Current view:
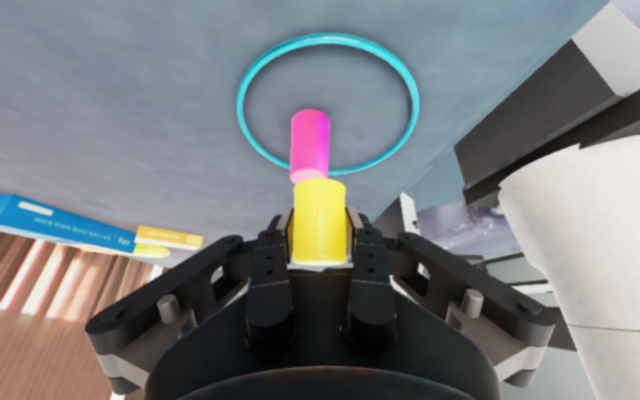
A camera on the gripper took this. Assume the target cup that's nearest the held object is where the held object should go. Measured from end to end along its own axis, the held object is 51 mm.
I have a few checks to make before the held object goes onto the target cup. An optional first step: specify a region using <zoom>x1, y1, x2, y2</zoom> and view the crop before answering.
<zoom>250, 140, 390, 280</zoom>
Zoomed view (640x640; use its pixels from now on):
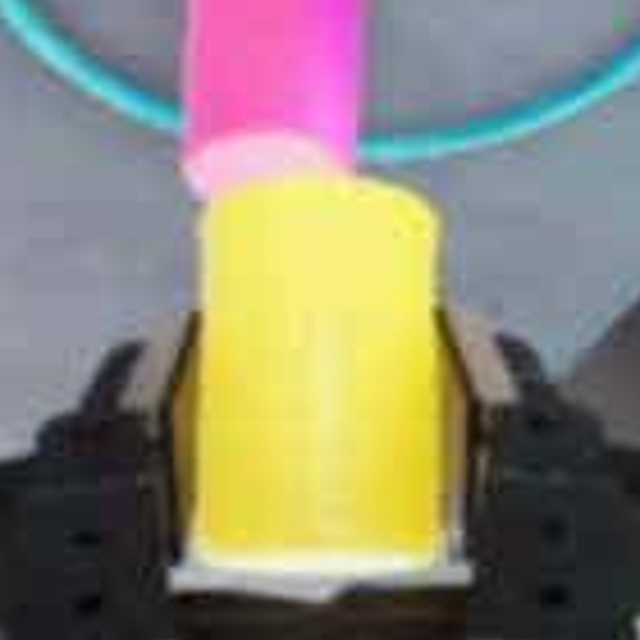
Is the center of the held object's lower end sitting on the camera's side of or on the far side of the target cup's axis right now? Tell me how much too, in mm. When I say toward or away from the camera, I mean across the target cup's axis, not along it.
camera's side, 1.9 mm
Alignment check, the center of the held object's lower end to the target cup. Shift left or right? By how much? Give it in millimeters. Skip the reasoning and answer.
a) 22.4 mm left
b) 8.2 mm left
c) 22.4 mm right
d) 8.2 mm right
b
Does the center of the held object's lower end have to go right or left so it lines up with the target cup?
left
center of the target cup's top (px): [268, 181]
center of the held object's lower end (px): [318, 228]
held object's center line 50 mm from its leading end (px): [316, 554]
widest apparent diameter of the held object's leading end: 236 px
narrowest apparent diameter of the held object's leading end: 96 px
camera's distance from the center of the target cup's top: 16.6 cm
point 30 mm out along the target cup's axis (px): [262, 353]
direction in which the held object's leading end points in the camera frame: [0.00, -0.93, 0.36]
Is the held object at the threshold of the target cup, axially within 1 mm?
no
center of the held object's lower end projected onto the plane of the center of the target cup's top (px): [319, 176]
